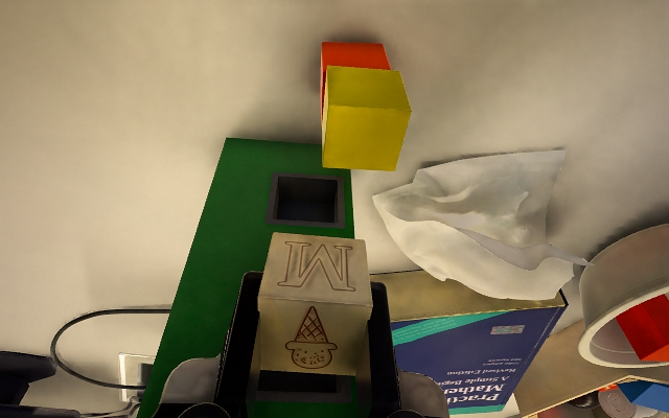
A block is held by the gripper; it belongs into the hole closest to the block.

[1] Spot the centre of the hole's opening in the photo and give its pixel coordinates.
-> (298, 347)
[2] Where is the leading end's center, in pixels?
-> (310, 334)
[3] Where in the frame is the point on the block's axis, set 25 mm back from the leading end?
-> (316, 276)
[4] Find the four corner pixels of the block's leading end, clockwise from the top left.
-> (270, 298), (353, 304), (357, 377), (256, 370)
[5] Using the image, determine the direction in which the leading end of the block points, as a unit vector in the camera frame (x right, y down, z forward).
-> [-0.11, 0.85, 0.52]
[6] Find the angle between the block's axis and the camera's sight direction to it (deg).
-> 41 degrees
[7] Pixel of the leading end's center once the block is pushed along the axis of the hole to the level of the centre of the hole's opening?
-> (308, 351)
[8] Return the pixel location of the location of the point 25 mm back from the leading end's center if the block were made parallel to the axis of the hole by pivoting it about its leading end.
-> (315, 293)
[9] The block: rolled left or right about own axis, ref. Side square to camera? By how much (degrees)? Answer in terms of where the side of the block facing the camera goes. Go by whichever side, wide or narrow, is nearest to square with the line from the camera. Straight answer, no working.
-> right, 2 degrees
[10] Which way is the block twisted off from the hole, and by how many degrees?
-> Clockwise, 2°
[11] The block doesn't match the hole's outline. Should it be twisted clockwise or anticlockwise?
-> anticlockwise
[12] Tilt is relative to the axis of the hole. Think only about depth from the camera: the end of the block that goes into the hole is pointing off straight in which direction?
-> Toward the camera
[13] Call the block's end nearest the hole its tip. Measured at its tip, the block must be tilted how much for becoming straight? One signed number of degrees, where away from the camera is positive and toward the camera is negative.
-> +15°
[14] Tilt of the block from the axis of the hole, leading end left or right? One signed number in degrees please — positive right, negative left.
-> 0
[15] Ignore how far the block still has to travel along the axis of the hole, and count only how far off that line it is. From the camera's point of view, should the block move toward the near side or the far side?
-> Toward the far side.
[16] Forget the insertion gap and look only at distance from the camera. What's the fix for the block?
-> Move it away from the camera.
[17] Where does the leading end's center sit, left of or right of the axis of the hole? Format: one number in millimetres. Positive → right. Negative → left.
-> +4
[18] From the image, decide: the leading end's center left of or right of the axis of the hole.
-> right
